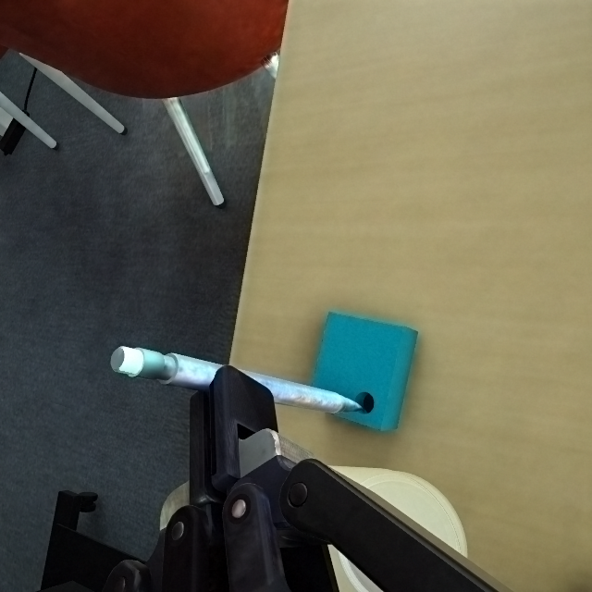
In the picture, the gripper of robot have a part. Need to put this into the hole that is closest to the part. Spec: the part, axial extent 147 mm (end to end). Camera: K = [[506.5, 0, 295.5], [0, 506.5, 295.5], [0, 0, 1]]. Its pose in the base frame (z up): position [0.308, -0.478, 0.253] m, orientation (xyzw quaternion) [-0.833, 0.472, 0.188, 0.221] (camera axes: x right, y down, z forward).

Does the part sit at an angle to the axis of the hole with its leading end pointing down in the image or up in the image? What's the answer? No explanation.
down

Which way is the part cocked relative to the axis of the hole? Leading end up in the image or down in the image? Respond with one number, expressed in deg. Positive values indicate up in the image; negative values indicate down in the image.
-5

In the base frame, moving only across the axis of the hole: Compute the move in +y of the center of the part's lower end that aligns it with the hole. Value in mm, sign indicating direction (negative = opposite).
+1.2

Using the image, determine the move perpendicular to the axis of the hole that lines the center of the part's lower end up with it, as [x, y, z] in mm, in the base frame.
[2.5, 1.2, 0.0]

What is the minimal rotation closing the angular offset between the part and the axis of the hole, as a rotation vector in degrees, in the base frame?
[3, -4, 0]

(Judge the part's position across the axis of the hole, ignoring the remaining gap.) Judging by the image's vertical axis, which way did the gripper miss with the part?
Down

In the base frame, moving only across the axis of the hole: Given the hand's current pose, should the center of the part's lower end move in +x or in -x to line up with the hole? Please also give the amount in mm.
+x, 2.5 mm

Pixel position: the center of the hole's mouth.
(364, 403)

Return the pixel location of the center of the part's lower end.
(362, 408)

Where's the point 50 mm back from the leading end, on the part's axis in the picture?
(311, 397)

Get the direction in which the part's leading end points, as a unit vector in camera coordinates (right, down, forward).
[0.52, 0.28, 0.81]

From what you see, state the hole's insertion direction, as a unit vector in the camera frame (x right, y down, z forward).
[0.52, 0.19, 0.83]

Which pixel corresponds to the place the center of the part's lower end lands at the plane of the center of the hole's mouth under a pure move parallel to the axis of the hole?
(363, 408)

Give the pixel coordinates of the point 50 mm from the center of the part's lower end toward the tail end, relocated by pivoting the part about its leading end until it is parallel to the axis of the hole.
(310, 407)
